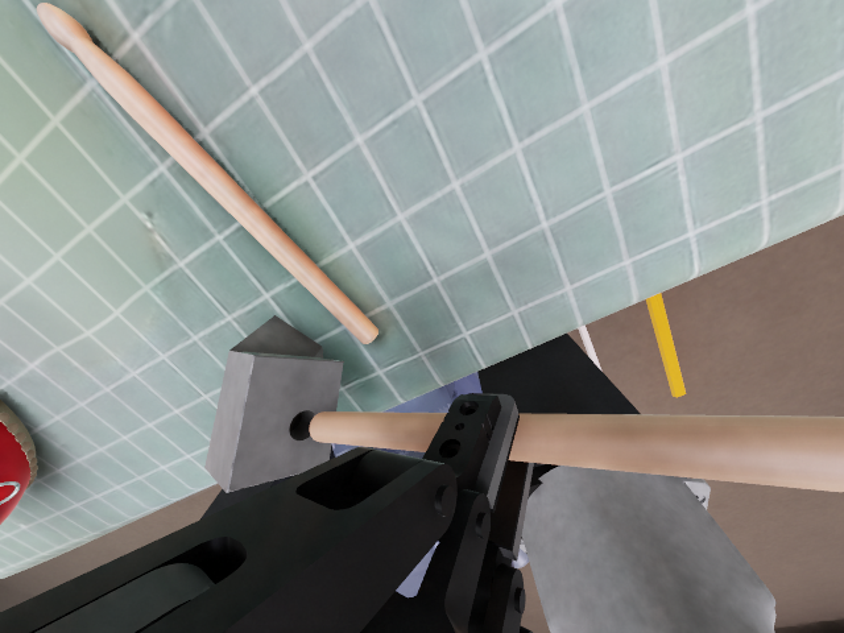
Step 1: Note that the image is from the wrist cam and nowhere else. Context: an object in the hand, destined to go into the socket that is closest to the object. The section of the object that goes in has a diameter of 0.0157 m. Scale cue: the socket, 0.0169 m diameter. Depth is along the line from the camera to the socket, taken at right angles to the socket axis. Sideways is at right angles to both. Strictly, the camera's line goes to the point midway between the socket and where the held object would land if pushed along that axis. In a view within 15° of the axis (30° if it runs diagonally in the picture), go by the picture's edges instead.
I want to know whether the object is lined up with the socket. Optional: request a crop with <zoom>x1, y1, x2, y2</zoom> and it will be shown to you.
<zoom>270, 360, 410, 500</zoom>
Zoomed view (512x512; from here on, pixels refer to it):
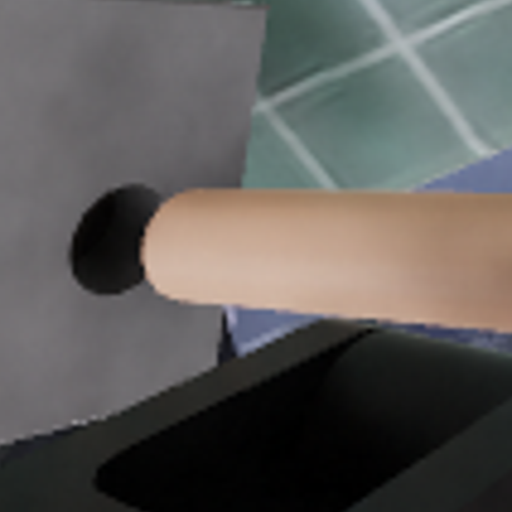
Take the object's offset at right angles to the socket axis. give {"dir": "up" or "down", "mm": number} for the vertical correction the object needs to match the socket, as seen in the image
{"dir": "down", "mm": 3}
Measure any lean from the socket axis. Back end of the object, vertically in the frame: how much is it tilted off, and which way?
12°, up
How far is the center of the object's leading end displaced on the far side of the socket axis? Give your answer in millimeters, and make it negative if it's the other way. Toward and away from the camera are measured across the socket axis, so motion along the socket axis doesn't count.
1
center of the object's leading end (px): (177, 242)
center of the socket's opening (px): (122, 239)
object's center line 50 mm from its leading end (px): (430, 256)
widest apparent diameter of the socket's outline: 121 px
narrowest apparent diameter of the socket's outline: 89 px
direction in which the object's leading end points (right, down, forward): [-0.84, 0.17, 0.51]
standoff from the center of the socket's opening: 12 mm
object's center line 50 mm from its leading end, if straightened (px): (399, 338)
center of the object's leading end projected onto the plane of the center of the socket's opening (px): (136, 225)
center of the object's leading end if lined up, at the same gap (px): (164, 258)
